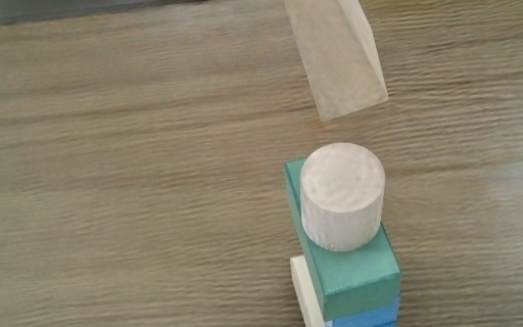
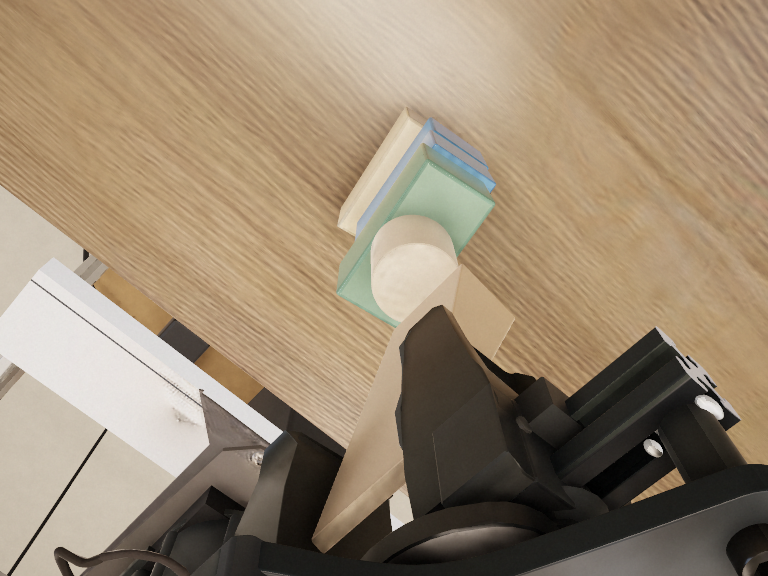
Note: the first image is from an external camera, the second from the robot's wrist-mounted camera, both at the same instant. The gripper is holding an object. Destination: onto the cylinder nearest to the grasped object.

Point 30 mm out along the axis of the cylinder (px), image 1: (344, 122)
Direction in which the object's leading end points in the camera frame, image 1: [0.35, 0.45, 0.82]
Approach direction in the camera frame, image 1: [0.09, 0.55, 0.83]
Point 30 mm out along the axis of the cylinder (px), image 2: (422, 324)
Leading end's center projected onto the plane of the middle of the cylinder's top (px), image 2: (439, 268)
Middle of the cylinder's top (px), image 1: (342, 175)
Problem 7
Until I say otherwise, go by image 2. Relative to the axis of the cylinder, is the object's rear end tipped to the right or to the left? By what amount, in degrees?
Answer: Left, 12.2°
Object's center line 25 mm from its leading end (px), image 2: (436, 351)
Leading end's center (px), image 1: (345, 77)
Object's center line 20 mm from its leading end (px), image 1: (328, 36)
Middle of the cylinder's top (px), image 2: (416, 285)
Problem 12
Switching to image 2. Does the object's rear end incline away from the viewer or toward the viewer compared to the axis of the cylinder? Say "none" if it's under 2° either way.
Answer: Toward
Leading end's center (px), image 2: (451, 321)
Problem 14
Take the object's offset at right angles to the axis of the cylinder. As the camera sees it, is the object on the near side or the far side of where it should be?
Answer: the near side
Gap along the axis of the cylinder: 40 mm
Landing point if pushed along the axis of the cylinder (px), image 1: (342, 152)
